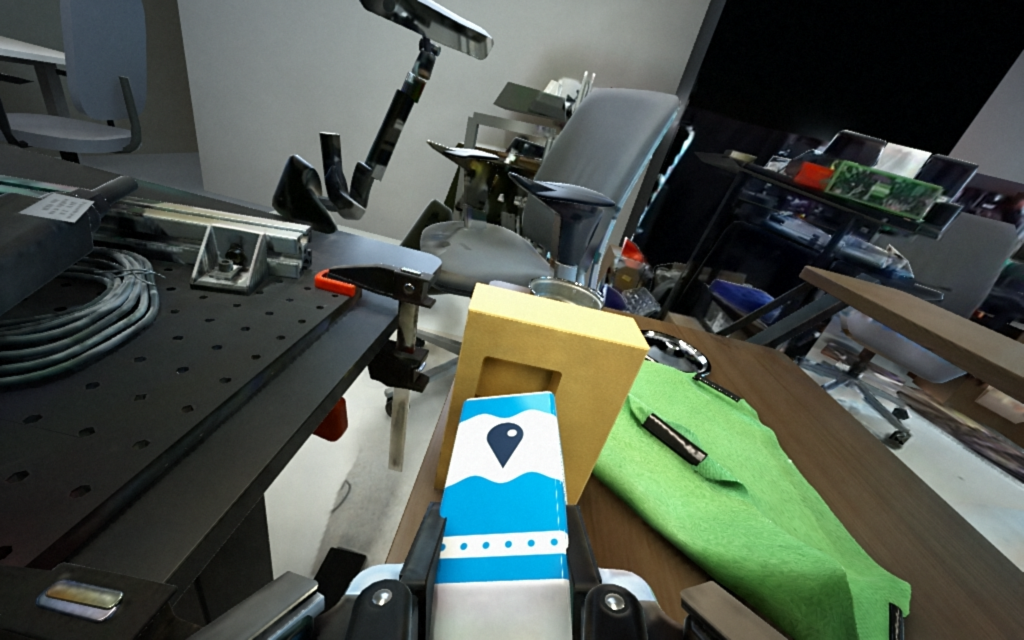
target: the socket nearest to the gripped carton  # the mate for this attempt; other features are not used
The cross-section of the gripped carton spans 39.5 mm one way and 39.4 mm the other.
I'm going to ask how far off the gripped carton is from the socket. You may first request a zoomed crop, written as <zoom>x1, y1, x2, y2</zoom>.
<zoom>300, 210, 730, 640</zoom>
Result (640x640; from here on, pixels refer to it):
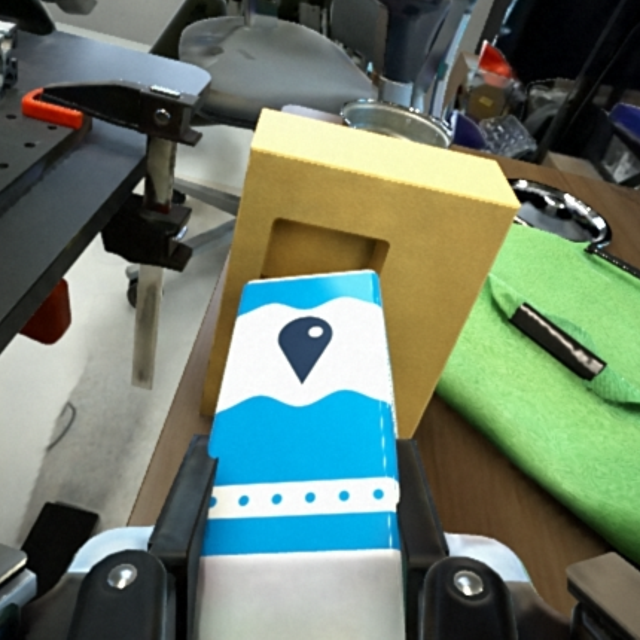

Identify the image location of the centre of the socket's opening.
(319, 276)

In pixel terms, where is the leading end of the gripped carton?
(319, 323)

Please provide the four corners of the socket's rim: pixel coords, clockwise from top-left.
(274, 216), (392, 241), (360, 329), (252, 308)

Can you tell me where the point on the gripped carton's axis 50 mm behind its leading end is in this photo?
(312, 480)

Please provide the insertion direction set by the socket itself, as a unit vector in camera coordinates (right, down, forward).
[0.03, -0.45, 0.89]

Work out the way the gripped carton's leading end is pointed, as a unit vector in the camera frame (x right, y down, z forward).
[0.04, -0.45, 0.89]

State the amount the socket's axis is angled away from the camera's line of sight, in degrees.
39 deg

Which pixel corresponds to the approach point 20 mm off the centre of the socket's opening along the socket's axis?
(317, 316)

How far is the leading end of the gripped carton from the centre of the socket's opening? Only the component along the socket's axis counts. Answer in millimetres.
24.5 mm

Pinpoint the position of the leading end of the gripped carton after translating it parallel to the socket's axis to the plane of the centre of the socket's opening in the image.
(321, 272)

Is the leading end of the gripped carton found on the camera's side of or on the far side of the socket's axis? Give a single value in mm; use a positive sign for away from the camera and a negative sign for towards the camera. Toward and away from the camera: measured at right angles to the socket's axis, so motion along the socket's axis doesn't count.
-1.6

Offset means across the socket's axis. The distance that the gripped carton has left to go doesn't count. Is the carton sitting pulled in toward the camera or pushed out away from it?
Pulled in toward the camera, 1.6 mm.

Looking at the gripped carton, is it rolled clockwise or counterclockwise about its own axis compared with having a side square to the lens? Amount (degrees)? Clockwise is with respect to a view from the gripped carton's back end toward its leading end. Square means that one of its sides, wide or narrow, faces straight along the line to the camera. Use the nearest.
counterclockwise, 11 deg

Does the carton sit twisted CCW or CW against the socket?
It sits twisted 22° CCW.

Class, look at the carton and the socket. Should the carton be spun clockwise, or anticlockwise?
clockwise

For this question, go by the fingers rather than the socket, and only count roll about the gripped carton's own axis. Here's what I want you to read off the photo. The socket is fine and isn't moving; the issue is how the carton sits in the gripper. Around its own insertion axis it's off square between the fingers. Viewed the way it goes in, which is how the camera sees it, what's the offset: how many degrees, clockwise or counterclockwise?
10 degrees counterclockwise

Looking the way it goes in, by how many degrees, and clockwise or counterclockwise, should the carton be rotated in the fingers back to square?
It should be rotated 10° clockwise back to square.
